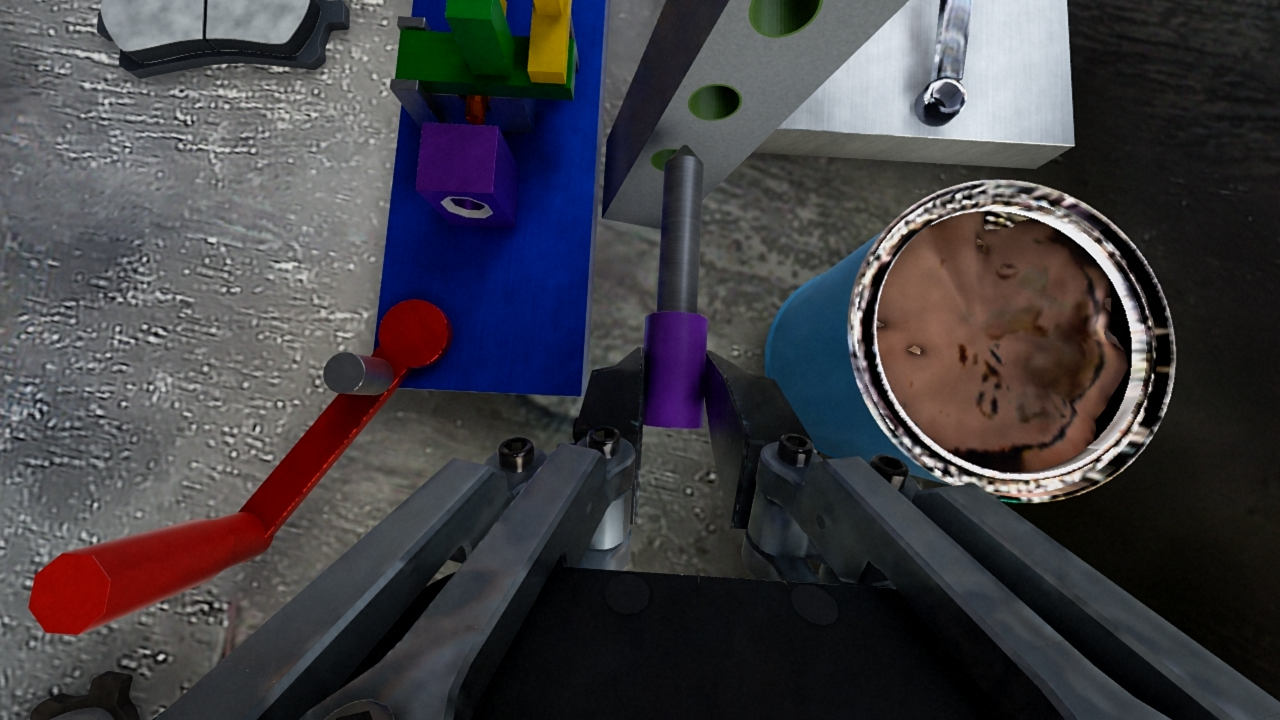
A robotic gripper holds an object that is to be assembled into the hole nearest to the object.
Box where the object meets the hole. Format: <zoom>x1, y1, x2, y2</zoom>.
<zoom>550, 30, 800, 280</zoom>
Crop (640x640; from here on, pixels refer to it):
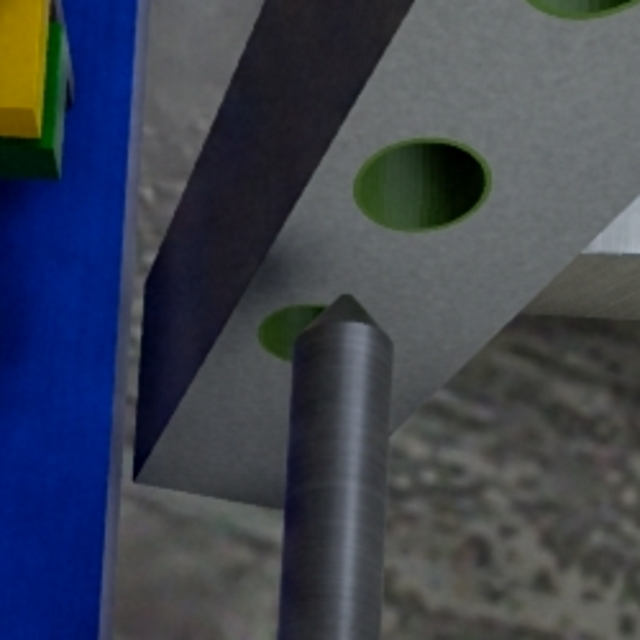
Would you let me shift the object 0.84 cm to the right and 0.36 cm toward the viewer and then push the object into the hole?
Yes. It's already straight, so go ahead.
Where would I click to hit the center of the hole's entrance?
(421, 187)
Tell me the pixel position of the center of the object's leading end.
(346, 298)
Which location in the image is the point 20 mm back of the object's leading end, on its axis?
(337, 459)
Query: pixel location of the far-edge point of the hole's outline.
(418, 228)
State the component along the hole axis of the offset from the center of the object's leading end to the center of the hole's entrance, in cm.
1.13 cm
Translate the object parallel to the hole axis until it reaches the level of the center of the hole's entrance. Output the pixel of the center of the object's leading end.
(349, 210)
